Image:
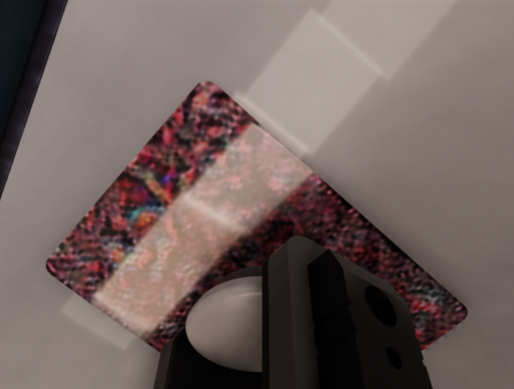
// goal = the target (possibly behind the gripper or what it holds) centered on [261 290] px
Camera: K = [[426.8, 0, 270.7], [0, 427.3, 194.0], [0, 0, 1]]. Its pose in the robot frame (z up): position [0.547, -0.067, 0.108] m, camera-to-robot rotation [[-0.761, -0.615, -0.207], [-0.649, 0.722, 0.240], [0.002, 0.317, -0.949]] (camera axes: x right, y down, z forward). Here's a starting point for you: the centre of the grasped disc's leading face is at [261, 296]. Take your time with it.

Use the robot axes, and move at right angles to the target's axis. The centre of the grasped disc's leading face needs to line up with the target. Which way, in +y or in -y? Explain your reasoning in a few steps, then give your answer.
Move right ≈ -0.1 mm, along [-0.79, -0.62, 0.00]
Move away from the camera ≈ 3.9 mm, along [-0.62, 0.79, 0.00]
y: -0.1 × -0.62 + 3.9 × 0.79 = 3.1 mm
Answer: +y

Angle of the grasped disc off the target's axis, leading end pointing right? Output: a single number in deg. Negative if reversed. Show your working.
Leading end at [261, 296]
10 mm back along its center line: [260, 340]
If it were straight, that would be at [260, 326]
The difference has a component of 0.8 px right
At about 5.38 px/mm, that's 0.8 / 5.38 = 0.1 mm
Its back end leans asin(0.1 / 10) = 1° that way, so its leading end points left
Answer: -1

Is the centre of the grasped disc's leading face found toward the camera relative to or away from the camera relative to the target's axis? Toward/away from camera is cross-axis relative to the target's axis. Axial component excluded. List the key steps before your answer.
Leading end at [261, 296], target at [261, 290]
Gap along the axis ≈ 8.8 mm
Pushed straight on, it lands at [262, 275]
Its miss has a component of 15.3 px toward the camera
Scale that way ≈ 3.89 px/mm
Offset = 15.3 / 3.89 = 3.9 mm
Answer: Toward

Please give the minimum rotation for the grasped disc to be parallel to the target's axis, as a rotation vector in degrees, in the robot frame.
[17, 14, 0]

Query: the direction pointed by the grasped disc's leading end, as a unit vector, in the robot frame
[0.24, -0.29, -0.93]

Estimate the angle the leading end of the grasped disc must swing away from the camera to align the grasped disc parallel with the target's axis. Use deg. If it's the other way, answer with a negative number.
22

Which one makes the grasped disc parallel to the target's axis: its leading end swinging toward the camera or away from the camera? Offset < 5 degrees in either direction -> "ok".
Away

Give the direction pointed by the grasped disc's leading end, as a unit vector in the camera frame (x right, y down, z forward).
[0.00, -0.65, 0.76]

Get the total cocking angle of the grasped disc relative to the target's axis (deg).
22 degrees
